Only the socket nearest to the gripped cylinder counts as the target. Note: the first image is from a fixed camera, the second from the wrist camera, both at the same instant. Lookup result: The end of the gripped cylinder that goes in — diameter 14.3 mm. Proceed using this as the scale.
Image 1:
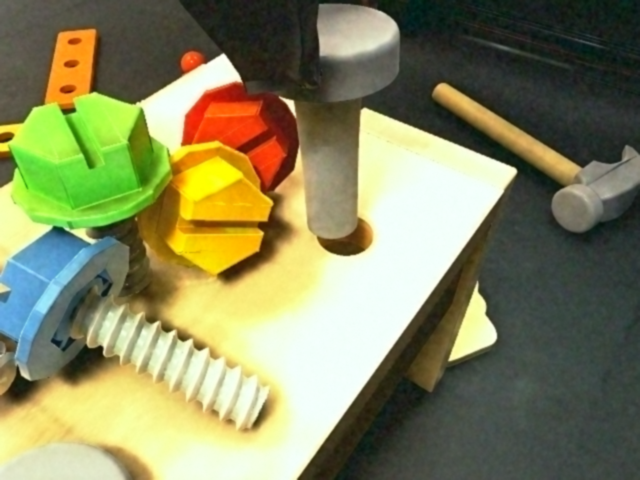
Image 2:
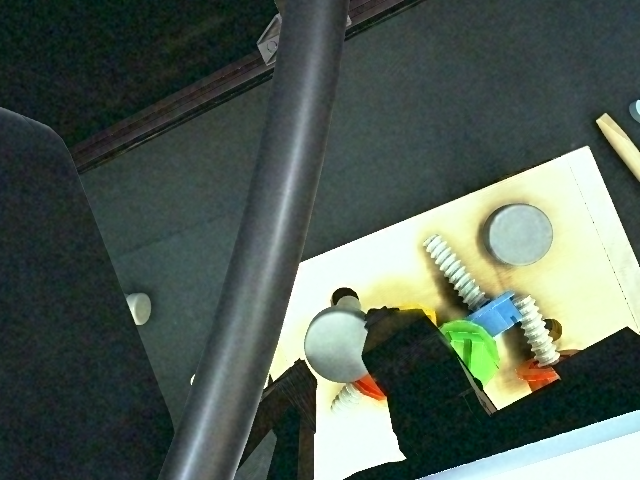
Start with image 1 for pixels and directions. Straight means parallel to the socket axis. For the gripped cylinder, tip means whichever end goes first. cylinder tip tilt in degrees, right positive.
4
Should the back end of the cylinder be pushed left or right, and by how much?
Right, 4°
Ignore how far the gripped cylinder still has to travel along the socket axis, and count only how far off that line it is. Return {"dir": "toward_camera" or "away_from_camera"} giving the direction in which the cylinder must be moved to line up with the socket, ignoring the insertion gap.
{"dir": "toward_camera"}
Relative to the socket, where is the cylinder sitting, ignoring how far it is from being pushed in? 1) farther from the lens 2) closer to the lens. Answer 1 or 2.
1
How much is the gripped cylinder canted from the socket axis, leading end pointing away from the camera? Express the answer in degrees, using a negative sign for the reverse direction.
-6
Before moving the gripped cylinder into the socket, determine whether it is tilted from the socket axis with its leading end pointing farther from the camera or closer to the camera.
closer
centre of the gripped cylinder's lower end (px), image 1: (332, 223)
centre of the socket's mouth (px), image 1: (345, 234)
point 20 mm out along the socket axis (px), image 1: (348, 180)
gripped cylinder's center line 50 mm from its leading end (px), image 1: (325, 49)
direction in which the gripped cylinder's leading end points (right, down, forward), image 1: [0.04, 0.76, 0.65]
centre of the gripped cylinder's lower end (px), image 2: (349, 307)
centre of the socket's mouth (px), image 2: (344, 301)
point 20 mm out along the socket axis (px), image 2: (342, 308)
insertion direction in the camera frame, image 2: [0.12, -0.03, 0.99]
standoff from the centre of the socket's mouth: 3.4 mm
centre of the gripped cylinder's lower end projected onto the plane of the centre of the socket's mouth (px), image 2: (349, 306)
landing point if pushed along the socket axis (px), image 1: (331, 231)
